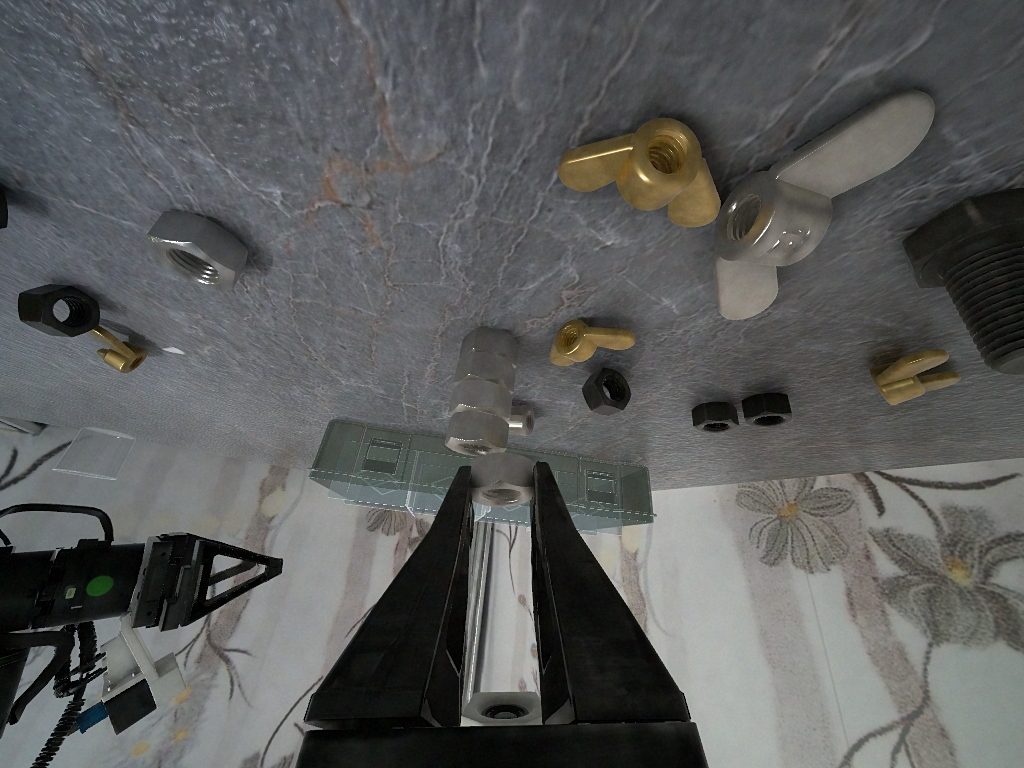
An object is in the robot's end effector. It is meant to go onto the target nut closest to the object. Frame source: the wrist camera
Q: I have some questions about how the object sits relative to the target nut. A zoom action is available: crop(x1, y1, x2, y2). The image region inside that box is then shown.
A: crop(410, 380, 590, 560)
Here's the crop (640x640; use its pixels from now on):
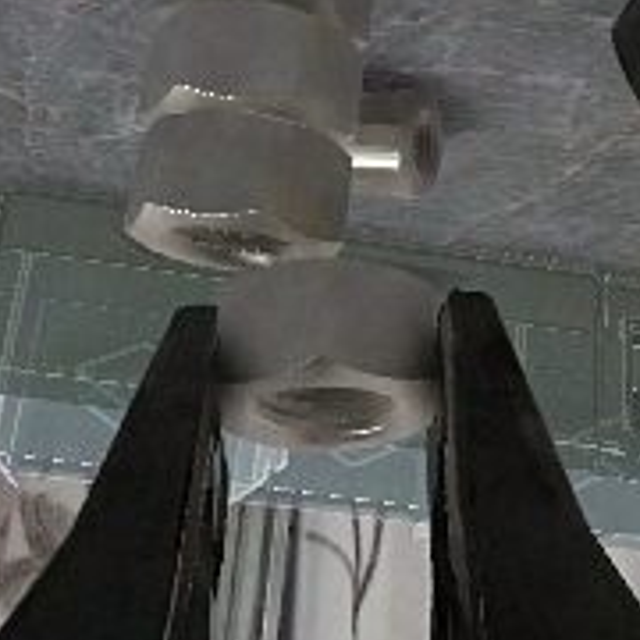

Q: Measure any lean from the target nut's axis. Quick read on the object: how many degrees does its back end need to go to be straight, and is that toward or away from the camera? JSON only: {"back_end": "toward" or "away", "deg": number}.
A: {"back_end": "away", "deg": 12}

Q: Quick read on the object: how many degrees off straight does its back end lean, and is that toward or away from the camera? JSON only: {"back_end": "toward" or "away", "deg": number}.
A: {"back_end": "toward", "deg": 12}

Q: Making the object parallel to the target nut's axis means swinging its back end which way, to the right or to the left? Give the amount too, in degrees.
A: 6° left

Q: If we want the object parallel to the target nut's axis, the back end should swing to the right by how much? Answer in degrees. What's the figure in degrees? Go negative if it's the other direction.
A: -6

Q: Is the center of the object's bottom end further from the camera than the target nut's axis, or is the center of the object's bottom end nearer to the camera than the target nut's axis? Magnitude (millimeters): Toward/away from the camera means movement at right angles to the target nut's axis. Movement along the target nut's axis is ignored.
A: 5.6 mm nearer

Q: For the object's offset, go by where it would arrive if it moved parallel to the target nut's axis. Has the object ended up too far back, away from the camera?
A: No
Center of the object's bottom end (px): [324, 301]
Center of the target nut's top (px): [231, 248]
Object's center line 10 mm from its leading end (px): [325, 389]
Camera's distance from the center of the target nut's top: 15.3 cm
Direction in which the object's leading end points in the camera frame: [-0.02, -0.80, 0.60]
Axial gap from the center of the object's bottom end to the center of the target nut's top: 6.1 mm
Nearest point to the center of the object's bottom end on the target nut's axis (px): [223, 300]
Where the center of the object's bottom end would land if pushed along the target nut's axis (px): [331, 248]
